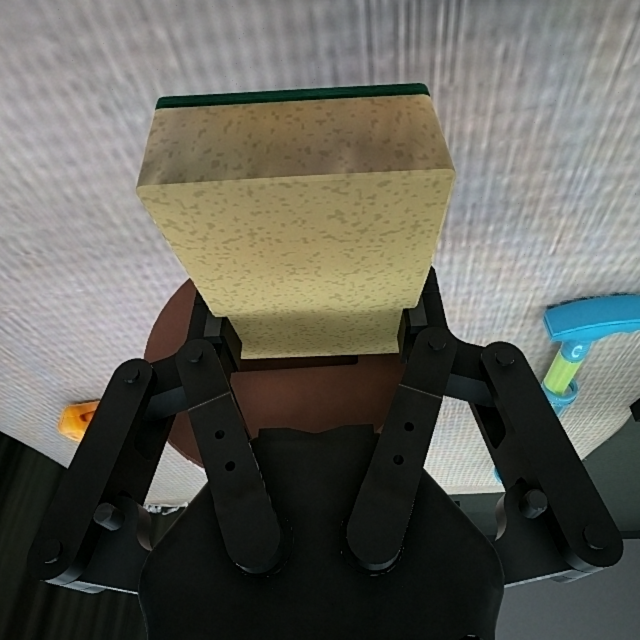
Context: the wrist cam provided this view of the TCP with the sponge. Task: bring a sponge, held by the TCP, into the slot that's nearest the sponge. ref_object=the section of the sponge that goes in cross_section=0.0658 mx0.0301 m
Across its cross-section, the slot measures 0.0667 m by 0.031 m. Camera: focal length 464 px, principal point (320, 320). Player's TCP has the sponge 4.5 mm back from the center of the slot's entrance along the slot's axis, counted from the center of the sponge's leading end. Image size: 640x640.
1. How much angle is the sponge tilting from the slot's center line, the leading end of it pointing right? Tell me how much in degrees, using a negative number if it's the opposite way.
-2
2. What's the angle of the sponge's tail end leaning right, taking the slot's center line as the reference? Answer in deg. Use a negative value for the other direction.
+2
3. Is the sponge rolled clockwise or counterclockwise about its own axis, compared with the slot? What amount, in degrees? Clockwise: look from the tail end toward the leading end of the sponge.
0 degrees
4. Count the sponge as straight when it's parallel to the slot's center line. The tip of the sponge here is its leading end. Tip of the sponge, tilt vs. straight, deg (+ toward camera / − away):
-9°
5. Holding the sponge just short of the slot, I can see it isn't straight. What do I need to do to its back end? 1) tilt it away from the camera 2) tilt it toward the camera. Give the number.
1
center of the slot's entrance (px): (277, 336)
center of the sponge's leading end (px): (320, 322)
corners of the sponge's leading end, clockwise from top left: (243, 293), (396, 286), (403, 353), (239, 360)
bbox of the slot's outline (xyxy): [195, 300, 359, 375]
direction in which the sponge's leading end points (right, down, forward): [0.06, 0.44, 0.90]
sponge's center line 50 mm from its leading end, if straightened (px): (296, 235)
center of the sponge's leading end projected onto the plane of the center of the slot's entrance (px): (321, 328)
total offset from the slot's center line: 19 mm
